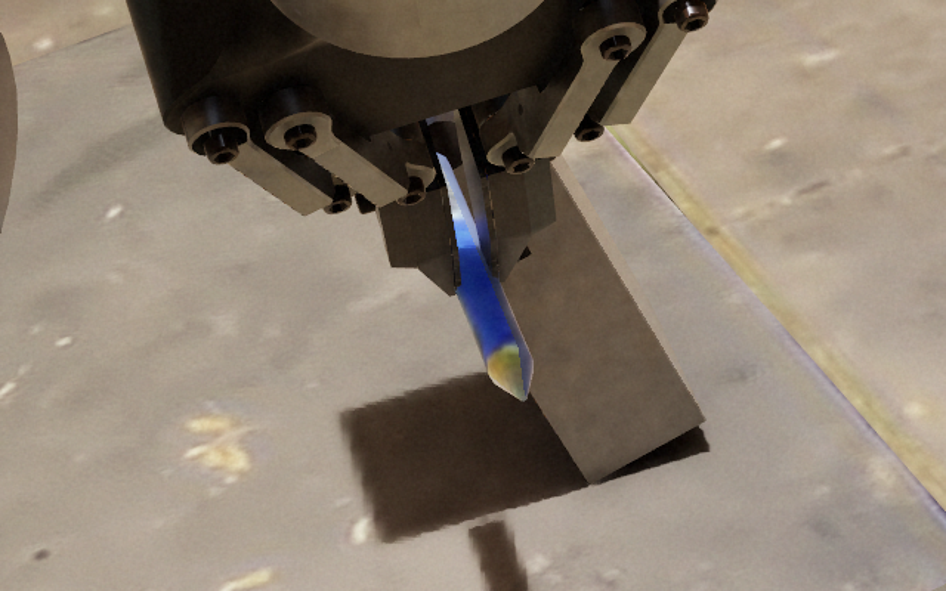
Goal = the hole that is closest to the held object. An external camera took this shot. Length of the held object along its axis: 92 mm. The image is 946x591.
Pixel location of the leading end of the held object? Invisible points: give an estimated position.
x=429, y=170
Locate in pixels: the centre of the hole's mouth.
x=441, y=147
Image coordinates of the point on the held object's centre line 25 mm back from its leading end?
x=453, y=227
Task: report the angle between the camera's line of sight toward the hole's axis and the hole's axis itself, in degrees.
33
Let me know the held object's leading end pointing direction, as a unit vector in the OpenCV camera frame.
[-0.19, -0.47, 0.86]
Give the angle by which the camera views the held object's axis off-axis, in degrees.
28
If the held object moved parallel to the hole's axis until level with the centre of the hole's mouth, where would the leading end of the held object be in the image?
x=427, y=165
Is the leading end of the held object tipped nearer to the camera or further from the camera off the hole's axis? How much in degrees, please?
5° further
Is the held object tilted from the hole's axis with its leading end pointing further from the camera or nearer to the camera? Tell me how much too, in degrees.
5° further
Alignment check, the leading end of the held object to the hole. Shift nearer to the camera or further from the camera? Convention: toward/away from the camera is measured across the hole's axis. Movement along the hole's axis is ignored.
nearer
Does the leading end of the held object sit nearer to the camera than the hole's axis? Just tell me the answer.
no
